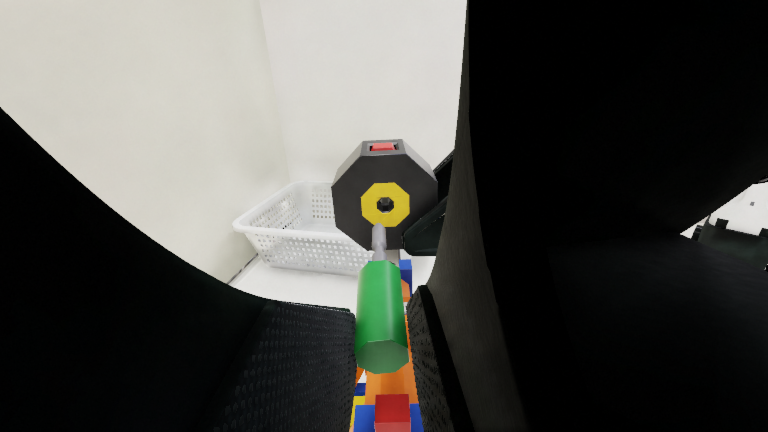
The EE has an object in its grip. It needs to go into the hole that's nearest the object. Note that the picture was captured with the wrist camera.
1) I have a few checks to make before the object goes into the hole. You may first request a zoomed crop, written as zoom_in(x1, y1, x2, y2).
zoom_in(340, 190, 440, 290)
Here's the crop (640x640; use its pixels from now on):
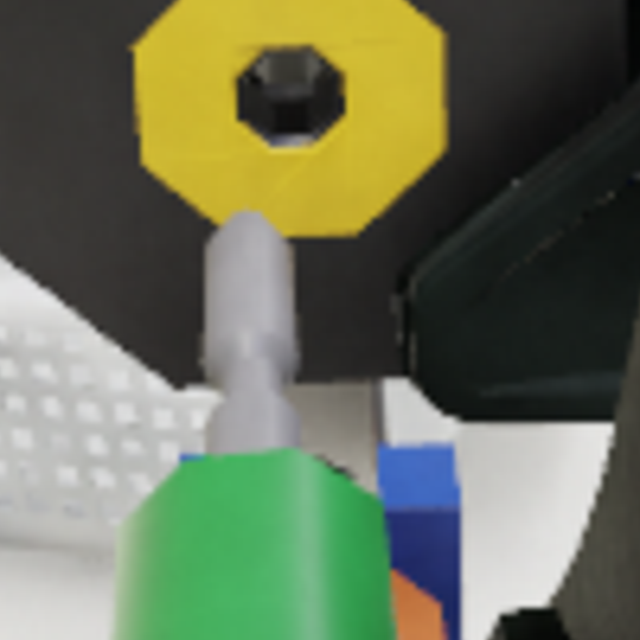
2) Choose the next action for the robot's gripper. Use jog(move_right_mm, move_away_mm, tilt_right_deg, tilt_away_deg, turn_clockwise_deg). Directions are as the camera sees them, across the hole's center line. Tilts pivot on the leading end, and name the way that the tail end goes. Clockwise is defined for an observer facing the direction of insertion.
jog(3.5, -6.1, 0, -7, 0)
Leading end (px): (247, 225)
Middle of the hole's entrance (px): (291, 99)
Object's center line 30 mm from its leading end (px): (254, 512)
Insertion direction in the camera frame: [-0.02, -0.43, 0.90]
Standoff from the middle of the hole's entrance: 8 mm
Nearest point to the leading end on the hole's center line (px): (293, 144)
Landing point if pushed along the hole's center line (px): (246, 177)
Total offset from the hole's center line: 7 mm
